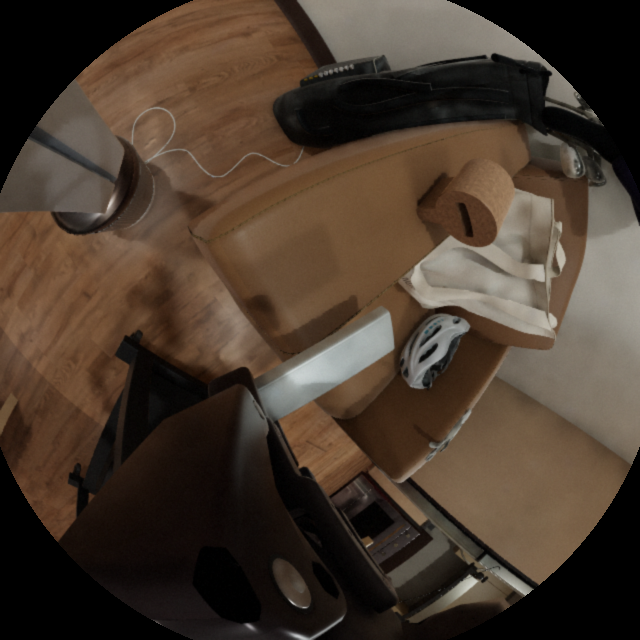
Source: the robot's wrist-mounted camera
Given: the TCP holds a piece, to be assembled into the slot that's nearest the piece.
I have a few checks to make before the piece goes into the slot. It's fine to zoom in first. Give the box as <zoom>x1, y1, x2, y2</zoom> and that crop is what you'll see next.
<zoom>190, 170, 550, 530</zoom>
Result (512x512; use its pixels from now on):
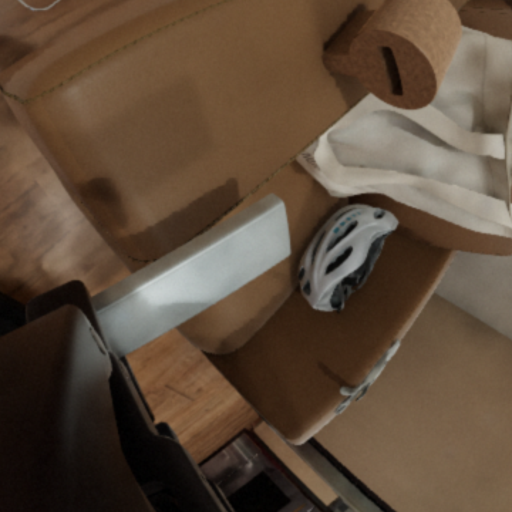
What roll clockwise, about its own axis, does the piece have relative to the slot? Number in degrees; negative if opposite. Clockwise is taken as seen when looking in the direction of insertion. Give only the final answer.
2.4
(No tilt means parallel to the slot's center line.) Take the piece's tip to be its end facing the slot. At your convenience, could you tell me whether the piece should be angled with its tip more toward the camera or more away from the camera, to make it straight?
Toward
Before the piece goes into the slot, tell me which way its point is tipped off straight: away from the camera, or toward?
Away
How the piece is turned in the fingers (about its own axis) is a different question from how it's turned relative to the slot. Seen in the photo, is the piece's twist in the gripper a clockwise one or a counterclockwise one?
It's a clockwise twist.
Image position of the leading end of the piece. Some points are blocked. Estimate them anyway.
[283, 226]
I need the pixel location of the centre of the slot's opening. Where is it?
[391, 71]
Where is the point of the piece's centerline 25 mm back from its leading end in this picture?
[228, 261]
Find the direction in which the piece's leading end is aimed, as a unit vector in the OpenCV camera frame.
[0.86, -0.48, 0.18]
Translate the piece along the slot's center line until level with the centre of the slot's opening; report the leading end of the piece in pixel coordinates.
[392, 72]
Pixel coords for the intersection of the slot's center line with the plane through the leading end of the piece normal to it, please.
[282, 225]
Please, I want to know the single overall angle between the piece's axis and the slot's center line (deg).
20.9°
